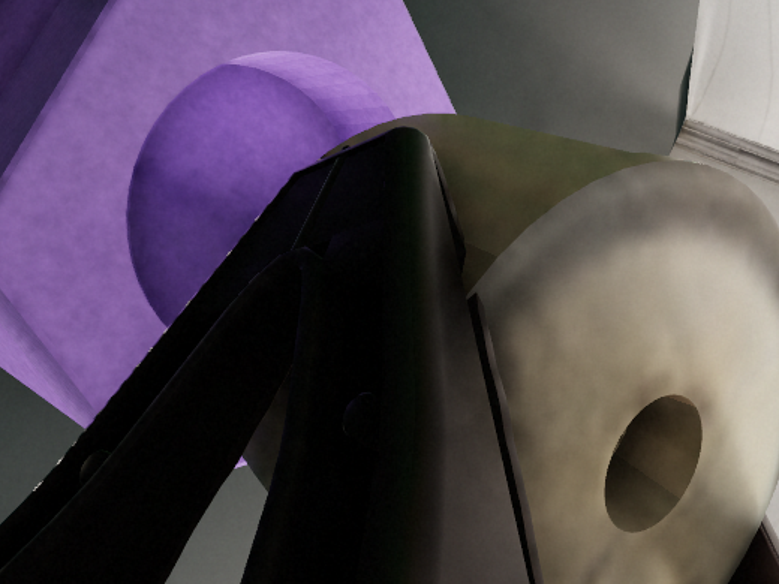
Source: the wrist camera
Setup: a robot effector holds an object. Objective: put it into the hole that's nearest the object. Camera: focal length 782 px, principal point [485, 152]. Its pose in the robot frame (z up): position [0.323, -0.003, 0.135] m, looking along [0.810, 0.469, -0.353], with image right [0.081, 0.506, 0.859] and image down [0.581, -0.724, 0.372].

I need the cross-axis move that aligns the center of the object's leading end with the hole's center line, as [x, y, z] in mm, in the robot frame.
[-4.4, 10.3, -2.9]
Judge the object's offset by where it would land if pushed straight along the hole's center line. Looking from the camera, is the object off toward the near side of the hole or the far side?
Near side
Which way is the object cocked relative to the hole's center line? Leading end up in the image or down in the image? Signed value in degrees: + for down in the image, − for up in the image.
-11
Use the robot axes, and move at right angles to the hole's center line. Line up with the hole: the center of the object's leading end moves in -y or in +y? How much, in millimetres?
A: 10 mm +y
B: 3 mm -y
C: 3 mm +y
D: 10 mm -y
A
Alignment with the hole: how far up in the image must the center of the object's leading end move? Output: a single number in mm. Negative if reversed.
12
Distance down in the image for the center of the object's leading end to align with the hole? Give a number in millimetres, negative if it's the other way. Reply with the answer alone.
-12
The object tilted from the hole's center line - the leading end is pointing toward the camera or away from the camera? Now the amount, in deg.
away, 3 deg
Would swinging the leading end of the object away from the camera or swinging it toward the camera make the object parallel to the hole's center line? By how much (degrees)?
toward, 3 deg
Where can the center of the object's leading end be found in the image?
[425, 318]
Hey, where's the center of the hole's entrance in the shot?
[292, 210]
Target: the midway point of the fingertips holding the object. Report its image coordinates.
[529, 300]
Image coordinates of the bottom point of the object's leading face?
[367, 518]
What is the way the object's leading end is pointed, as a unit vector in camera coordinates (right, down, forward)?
[-0.59, -0.17, 0.79]
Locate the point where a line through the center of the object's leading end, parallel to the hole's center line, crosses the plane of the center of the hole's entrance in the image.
[273, 282]
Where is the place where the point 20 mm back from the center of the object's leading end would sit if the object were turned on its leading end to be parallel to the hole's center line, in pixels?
[547, 347]
